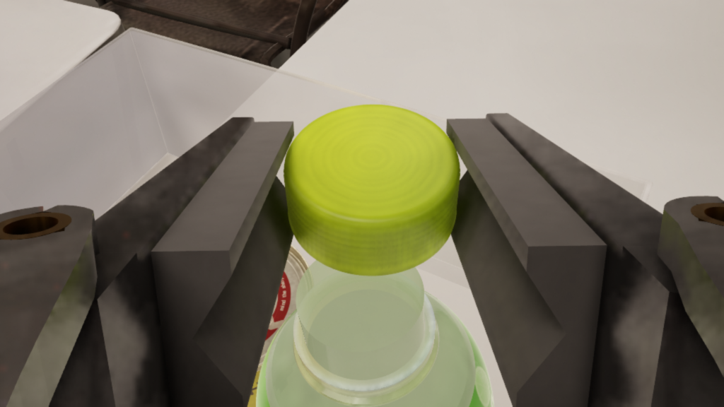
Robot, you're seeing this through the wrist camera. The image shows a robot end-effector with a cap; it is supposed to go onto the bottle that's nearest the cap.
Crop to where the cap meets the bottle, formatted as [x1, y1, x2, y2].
[160, 47, 520, 407]
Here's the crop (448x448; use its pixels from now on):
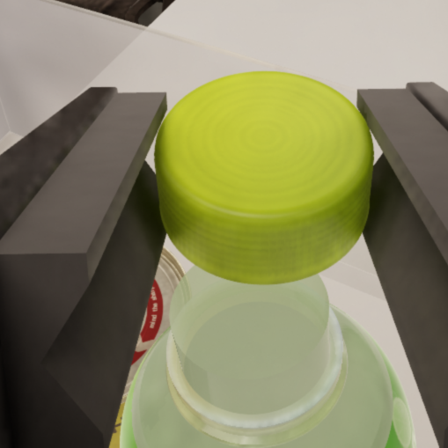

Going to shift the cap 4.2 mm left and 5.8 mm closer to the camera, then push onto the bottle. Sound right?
No. Swing the cap's tail end 3.2° left, pivoting on its leading end. Then make that move, and push it straight on.

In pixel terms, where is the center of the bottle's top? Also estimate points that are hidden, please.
(249, 307)

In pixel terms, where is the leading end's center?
(264, 199)

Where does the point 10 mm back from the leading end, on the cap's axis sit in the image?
(263, 151)

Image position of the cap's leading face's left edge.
(160, 208)

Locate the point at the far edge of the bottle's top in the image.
(242, 243)

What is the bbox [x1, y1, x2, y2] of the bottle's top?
[169, 244, 329, 379]

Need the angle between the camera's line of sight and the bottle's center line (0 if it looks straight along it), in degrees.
33.9

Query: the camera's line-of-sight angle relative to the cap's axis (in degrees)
41.4

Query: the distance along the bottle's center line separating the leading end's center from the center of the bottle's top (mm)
18.7

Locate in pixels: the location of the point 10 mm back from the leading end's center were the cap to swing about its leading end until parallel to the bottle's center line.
(259, 151)

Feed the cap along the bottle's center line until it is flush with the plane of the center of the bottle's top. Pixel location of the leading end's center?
(271, 275)
